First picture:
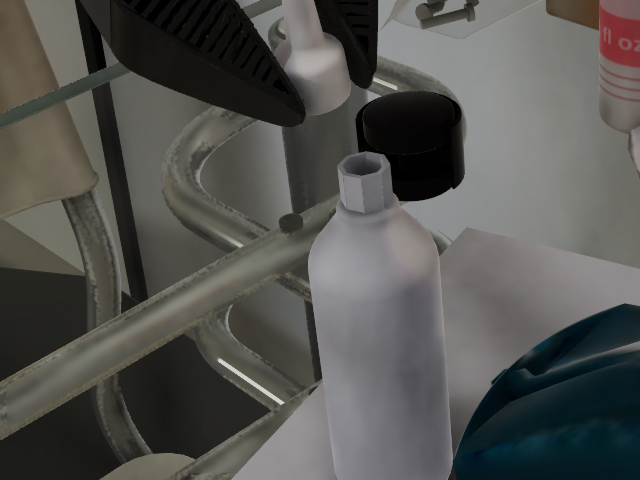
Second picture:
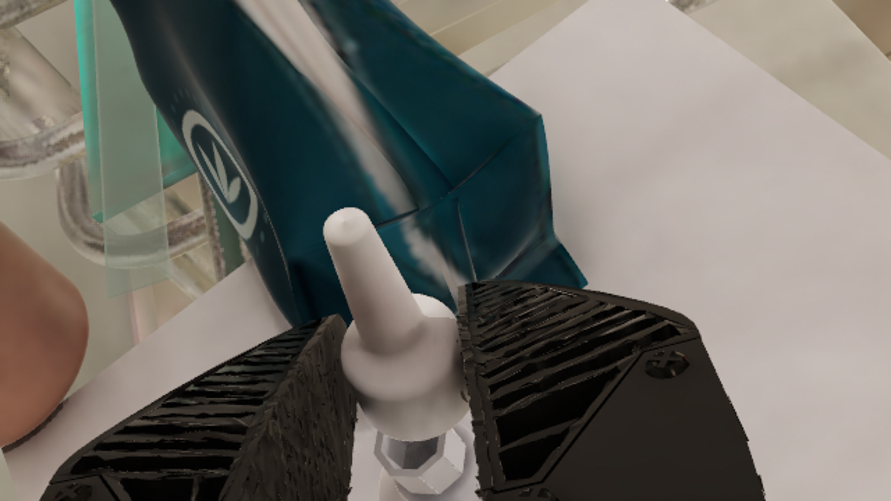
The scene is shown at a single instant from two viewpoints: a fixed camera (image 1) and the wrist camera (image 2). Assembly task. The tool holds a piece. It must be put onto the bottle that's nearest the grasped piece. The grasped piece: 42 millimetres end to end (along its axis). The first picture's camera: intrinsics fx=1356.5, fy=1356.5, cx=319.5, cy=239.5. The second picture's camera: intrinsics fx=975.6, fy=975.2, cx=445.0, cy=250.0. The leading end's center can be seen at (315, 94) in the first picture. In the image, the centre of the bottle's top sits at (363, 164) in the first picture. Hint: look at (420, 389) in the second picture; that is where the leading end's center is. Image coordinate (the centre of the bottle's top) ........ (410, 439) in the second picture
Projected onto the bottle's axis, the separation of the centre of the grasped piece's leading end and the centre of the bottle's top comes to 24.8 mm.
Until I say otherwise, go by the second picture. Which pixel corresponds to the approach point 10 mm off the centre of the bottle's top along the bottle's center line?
(390, 421)
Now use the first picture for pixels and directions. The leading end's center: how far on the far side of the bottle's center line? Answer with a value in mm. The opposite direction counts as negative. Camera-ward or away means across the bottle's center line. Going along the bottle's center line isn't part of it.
-3
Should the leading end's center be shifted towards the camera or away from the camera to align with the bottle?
away
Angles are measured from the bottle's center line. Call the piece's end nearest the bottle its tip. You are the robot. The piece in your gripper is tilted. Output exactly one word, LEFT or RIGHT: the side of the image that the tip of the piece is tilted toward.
RIGHT
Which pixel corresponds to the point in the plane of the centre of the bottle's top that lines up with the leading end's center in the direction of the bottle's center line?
(325, 174)
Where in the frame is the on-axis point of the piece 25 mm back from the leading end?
(300, 16)
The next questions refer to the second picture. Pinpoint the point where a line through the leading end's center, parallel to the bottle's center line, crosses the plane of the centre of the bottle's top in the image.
(467, 439)
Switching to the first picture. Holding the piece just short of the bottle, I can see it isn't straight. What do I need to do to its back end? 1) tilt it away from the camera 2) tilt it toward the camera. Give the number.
1
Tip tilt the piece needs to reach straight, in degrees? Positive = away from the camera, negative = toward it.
-10°
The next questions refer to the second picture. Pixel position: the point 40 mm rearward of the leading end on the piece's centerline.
(349, 233)
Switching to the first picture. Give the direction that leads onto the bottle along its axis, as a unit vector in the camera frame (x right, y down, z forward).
[0.11, 0.83, 0.55]
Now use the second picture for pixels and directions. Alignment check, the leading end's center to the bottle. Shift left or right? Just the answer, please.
left
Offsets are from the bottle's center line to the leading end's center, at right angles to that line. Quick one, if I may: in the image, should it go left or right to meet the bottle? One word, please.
left
